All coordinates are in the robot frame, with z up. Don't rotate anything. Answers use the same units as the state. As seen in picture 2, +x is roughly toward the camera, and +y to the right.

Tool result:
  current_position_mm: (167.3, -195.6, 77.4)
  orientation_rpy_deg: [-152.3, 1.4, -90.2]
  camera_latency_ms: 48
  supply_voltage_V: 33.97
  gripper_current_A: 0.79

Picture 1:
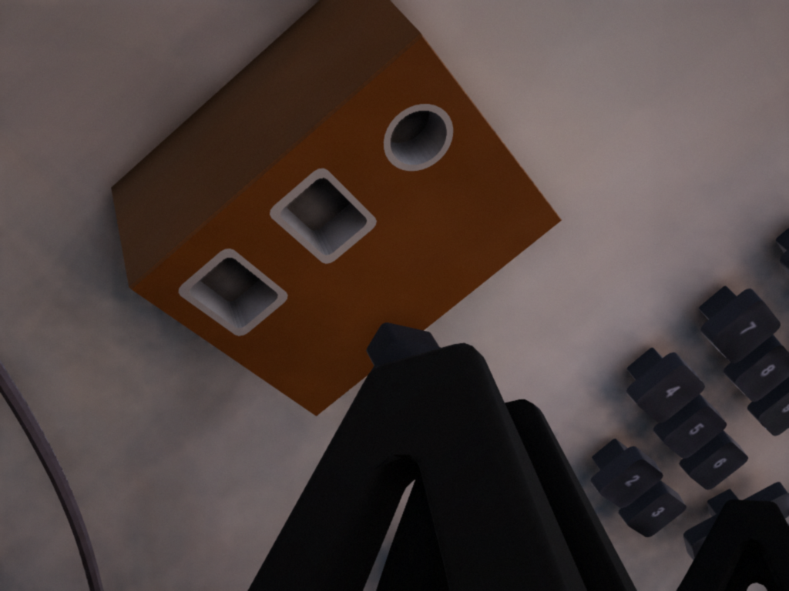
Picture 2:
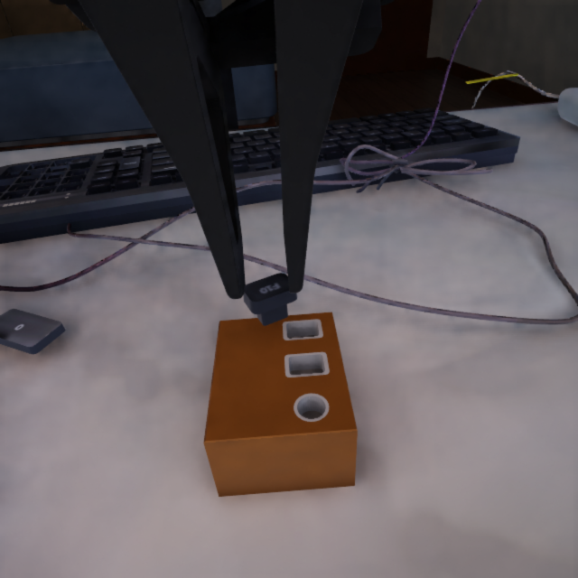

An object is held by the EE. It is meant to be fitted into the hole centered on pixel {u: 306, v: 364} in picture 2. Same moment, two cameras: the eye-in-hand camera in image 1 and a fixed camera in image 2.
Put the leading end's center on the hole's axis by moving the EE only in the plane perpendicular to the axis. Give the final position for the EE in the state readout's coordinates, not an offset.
(168.7, -186.0, 77.4)
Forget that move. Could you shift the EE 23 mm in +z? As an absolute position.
(167.3, -195.6, 100.4)
